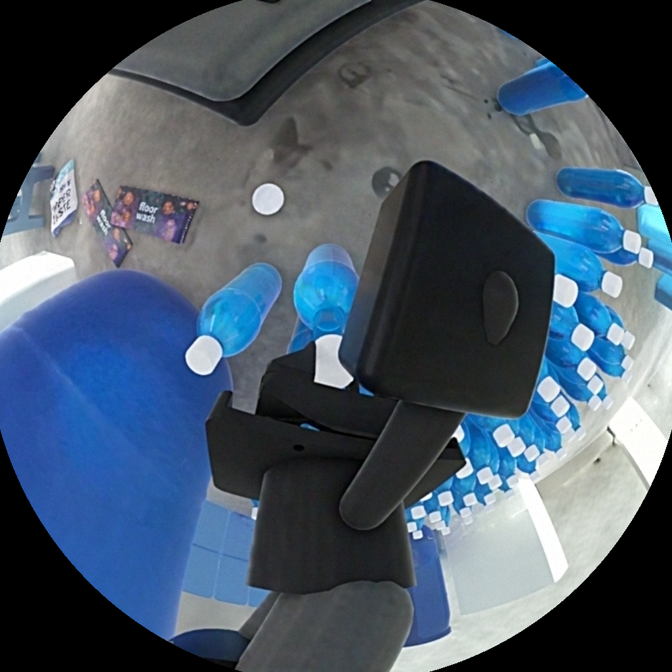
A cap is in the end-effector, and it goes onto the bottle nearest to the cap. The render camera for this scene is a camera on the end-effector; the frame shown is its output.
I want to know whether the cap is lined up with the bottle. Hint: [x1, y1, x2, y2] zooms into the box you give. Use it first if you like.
[280, 290, 380, 390]
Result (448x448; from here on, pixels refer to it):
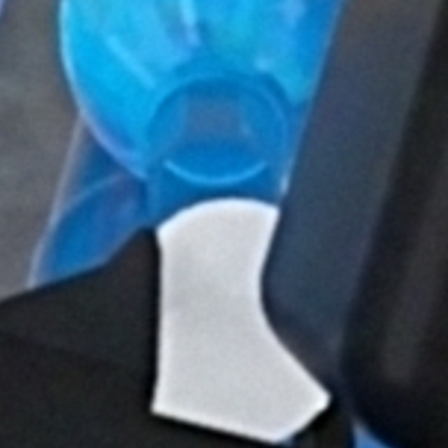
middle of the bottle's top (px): (215, 193)
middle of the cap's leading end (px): (233, 282)
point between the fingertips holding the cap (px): (231, 286)
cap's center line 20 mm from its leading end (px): (232, 358)
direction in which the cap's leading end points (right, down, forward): [-0.01, -0.50, 0.87]
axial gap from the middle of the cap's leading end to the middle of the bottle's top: 19.4 mm
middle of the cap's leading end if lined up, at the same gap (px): (214, 251)
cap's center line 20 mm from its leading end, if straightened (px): (234, 358)
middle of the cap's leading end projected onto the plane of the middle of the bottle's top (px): (232, 222)
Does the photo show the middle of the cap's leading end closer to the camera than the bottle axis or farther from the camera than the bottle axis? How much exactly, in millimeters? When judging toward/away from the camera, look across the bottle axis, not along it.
farther, 5.9 mm
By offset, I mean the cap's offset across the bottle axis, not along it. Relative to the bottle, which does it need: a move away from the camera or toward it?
toward
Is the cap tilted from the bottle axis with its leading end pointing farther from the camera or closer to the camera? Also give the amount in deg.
closer, 1°
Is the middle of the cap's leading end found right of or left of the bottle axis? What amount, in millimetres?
right, 3.0 mm
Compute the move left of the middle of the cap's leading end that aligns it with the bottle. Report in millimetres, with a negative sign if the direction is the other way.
3.0
